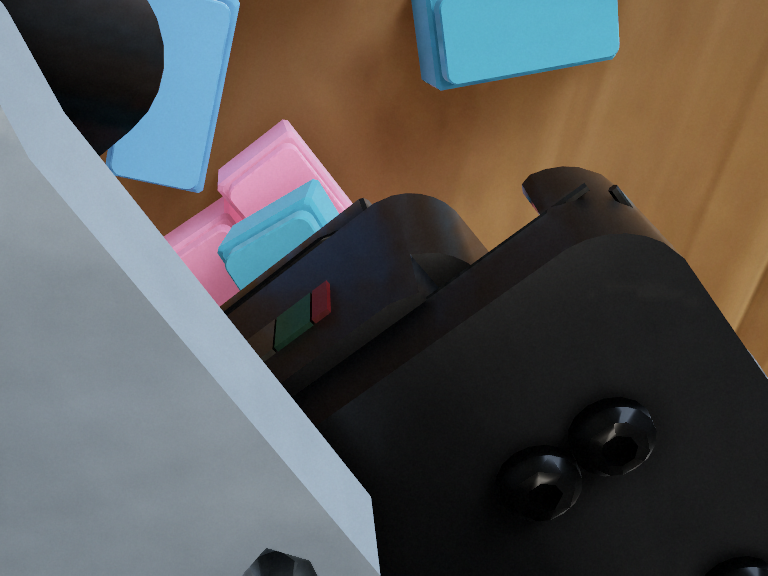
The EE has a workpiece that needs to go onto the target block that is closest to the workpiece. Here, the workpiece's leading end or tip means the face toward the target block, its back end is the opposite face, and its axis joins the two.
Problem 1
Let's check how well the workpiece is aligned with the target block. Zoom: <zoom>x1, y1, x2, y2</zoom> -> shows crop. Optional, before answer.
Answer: <zoom>70, 20, 500, 450</zoom>
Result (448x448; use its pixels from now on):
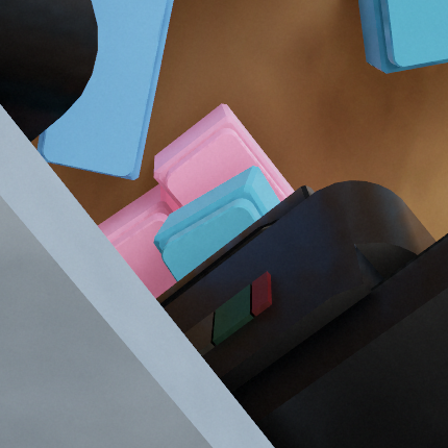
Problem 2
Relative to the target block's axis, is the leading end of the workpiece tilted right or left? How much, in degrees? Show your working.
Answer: Leading end at (267, 277)
10 mm back along its center line: (263, 295)
If it were straight, that would be at (273, 296)
The difference has a component of 9.2 px left
At about 5.5 px/mm, that's 9.2 / 5.5 = 1.7 mm
Its back end leans asin(1.7 / 10) = 10° that way, so its leading end points right
So: Right, 10 degrees
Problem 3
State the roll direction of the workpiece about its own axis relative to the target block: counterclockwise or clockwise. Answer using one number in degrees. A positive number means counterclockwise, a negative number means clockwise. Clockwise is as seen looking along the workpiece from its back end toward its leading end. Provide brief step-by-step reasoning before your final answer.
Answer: Across its leading end, its midline runs from (223, 301) to (312, 252)
Matched to the target block, that would run from (226, 305) to (309, 248)
So it's rolled about 6° clockwise
So: -6
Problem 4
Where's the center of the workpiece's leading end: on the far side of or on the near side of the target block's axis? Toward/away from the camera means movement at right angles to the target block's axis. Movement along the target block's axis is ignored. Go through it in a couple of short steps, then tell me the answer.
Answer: Leading end at (267, 277), target block at (253, 225)
Gap along the axis ≈ 13.3 mm
Pushed straight on, it lands at (260, 255)
Its miss has a component of 30.3 px to the far side
Scale that way ≈ 4.63 px/mm
Offset = 30.3 / 4.63 = 6.5 mm
So: Far side
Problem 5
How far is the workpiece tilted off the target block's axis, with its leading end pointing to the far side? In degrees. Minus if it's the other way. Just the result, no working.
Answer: 4
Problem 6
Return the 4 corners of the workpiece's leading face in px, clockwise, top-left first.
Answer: (166, 215), (256, 162), (363, 336), (277, 382)
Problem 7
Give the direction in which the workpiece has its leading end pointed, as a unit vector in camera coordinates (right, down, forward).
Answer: [0.01, -0.33, 0.94]
